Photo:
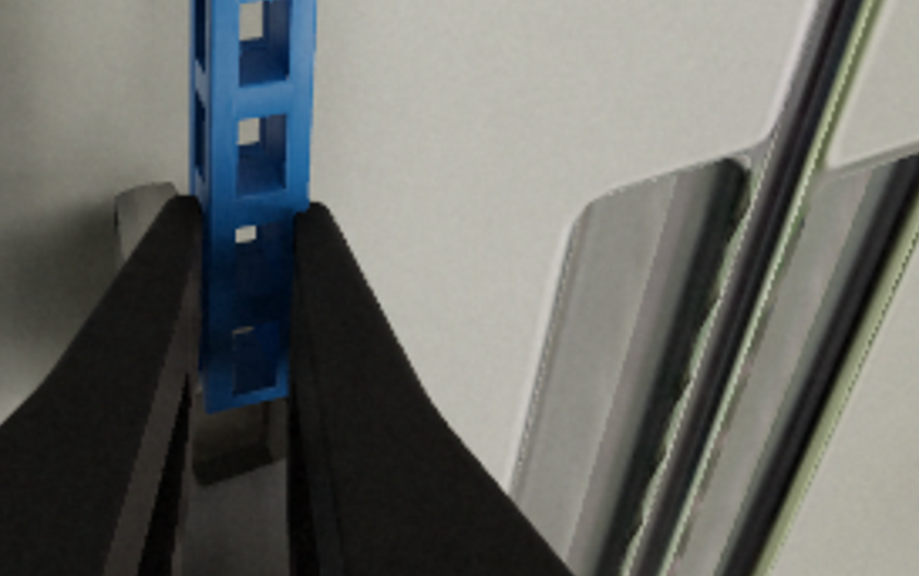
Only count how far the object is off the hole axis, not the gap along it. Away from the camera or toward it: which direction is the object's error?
Away from the camera.

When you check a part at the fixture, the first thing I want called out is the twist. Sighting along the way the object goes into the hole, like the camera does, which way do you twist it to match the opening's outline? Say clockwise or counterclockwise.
counterclockwise

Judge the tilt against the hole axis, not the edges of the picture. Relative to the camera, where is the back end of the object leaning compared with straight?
Away from the camera

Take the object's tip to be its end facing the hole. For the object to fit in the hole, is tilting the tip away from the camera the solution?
Yes

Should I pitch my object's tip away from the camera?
Yes.

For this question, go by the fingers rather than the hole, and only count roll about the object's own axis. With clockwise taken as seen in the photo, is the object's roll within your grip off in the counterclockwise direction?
Yes

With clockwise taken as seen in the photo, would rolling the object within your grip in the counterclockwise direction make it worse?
Yes

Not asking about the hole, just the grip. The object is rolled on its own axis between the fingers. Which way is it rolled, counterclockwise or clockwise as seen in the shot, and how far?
Counterclockwise, 19.4°

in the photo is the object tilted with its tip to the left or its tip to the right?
right
